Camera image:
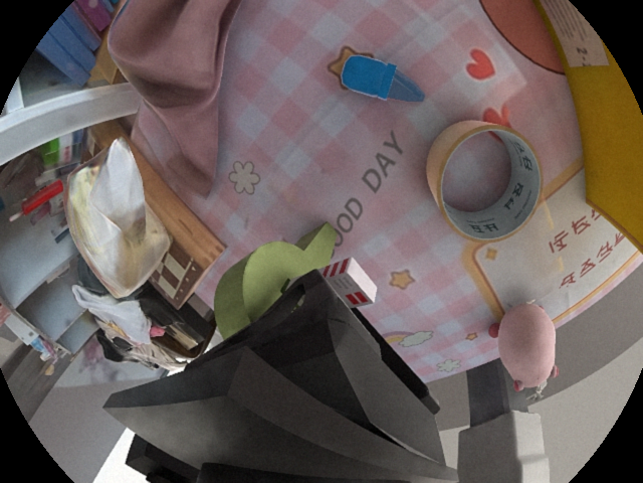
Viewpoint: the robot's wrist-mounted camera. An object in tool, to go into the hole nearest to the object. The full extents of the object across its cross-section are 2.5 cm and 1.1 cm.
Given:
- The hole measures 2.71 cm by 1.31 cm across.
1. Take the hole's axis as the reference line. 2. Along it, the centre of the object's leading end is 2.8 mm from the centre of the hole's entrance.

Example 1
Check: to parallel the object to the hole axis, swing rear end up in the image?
Yes
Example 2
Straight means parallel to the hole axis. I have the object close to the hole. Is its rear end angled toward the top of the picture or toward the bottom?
Bottom
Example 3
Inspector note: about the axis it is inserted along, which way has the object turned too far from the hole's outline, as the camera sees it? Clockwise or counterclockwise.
counterclockwise
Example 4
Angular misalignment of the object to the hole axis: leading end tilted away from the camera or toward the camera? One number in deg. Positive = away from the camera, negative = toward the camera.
6
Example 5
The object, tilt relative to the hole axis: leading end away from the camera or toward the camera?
Away
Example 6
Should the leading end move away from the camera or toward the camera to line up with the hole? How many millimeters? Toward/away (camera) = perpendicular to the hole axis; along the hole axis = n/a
Away, 0.4 mm
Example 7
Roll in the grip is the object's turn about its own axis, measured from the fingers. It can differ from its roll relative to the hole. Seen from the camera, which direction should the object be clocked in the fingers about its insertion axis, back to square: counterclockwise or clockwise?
clockwise
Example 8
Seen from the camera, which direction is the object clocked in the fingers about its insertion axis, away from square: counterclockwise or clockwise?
counterclockwise
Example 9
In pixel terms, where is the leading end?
[301, 297]
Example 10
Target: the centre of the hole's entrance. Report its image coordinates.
[298, 299]
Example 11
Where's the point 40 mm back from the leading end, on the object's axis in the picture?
[354, 283]
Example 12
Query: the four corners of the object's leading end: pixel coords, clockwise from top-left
[291, 278], [316, 303], [311, 316], [283, 291]
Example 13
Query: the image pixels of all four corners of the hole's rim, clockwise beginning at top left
[288, 277], [314, 305], [308, 320], [279, 291]
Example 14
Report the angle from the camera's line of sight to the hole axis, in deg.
49°
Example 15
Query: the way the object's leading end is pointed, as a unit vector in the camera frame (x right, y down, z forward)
[-0.73, 0.33, 0.60]
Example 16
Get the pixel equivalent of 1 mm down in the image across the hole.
1.6
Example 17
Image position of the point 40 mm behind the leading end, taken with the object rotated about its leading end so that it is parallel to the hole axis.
[354, 275]
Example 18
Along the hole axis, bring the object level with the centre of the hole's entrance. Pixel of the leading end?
[298, 299]
